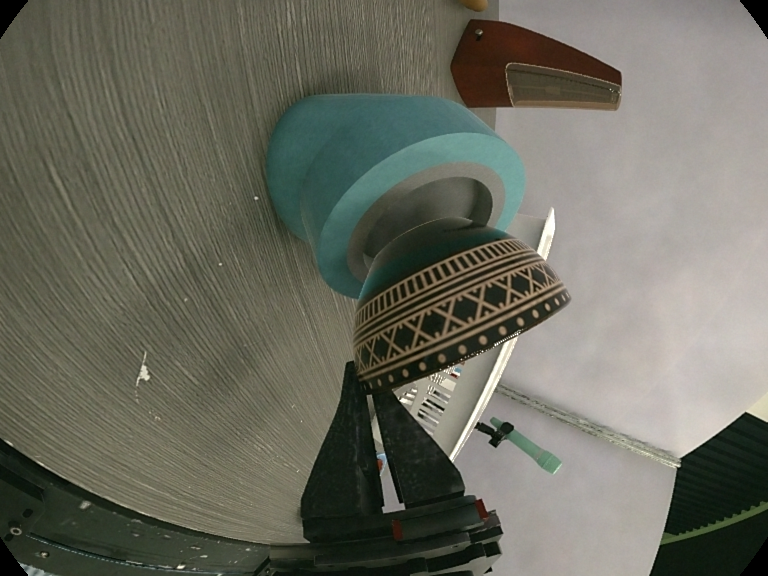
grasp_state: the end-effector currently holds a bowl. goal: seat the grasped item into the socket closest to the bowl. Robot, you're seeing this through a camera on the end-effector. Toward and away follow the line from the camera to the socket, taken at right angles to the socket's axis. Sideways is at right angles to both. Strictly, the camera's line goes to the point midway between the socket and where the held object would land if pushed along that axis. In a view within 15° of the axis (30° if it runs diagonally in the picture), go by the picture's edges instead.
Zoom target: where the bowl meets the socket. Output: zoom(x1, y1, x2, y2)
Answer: zoom(250, 50, 560, 360)
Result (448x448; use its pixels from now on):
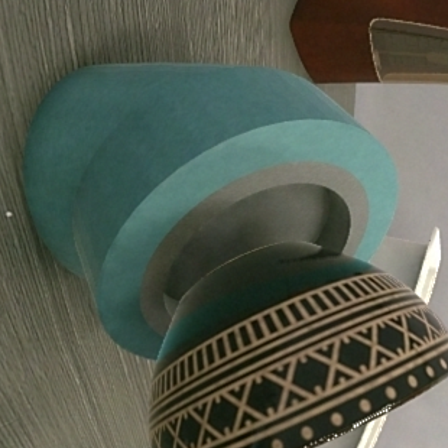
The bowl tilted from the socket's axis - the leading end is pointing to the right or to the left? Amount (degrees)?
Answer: 5° right
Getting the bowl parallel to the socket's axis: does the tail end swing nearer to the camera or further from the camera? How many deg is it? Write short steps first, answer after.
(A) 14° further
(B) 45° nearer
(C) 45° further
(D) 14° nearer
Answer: If it were straight, the bowl would be seen about 58° from end-on
It's seen about 72° from end-on
Its tail end leans 72 - 58 = 14° further from the camera, so its leading end points nearer to the camera
So: D
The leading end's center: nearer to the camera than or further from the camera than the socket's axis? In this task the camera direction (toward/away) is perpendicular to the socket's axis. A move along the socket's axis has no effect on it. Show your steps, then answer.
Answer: Leading end at (246, 279), socket at (262, 266)
Gap along the axis ≈ 8.2 mm
Pushed straight in, it lands at (236, 263)
Its miss has a component of 15.9 px nearer to the camera
Scale that way ≈ 1.42 px/mm
Offset = 15.9 / 1.42 = 11.2 mm
So: nearer
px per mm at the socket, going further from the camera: 1.4
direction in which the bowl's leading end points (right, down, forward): [-0.38, -0.90, 0.23]
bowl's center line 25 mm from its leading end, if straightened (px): (277, 333)
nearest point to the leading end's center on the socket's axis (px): (272, 281)
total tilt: 15°
